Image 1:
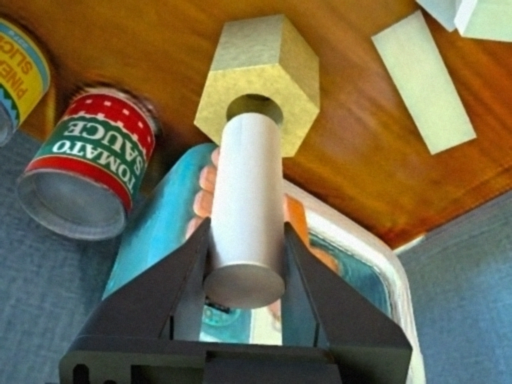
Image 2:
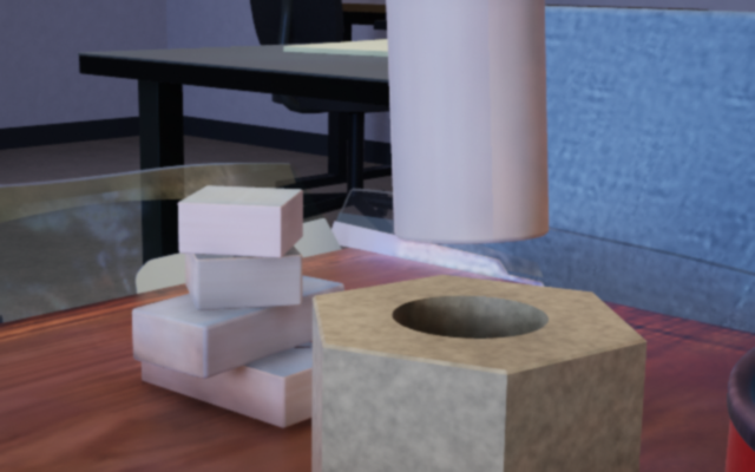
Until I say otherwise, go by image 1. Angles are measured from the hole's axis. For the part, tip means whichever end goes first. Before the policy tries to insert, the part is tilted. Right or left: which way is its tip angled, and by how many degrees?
Left, 5 degrees
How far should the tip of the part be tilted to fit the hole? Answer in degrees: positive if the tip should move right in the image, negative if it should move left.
+5°
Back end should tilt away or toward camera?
away
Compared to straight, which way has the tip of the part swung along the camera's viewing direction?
Away from the camera
